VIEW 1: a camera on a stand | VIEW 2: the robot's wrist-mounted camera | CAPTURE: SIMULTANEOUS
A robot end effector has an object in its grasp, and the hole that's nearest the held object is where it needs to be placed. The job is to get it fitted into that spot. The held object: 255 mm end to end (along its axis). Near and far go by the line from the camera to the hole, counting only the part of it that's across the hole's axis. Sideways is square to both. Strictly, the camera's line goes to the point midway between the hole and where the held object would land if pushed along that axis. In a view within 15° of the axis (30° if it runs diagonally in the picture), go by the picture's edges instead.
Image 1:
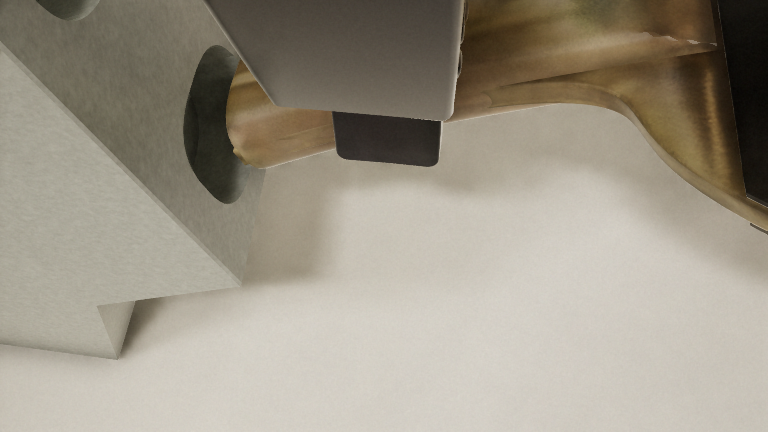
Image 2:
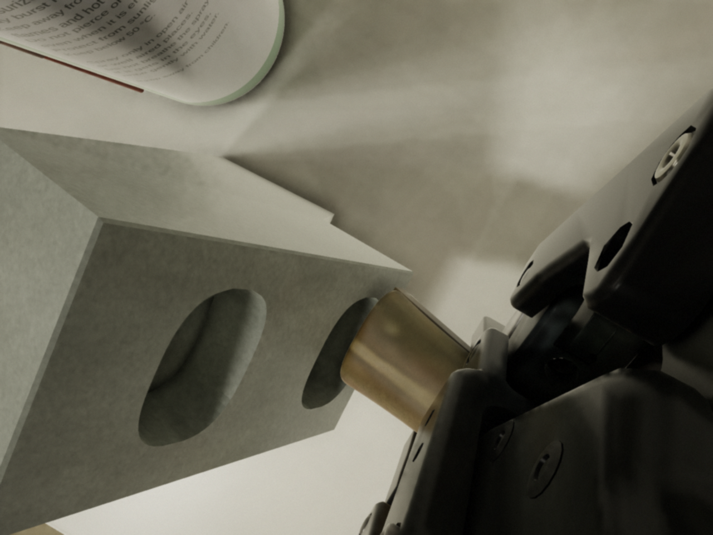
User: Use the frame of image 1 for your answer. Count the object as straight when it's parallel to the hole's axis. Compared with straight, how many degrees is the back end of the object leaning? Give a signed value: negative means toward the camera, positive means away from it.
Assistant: -4°
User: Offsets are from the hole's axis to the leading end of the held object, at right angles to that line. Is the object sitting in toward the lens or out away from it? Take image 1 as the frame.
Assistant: out
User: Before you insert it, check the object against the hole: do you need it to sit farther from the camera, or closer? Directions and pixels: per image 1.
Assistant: Closer
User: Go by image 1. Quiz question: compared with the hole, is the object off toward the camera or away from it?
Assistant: Away from it
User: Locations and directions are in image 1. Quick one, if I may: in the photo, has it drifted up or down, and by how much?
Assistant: Up, 3 mm
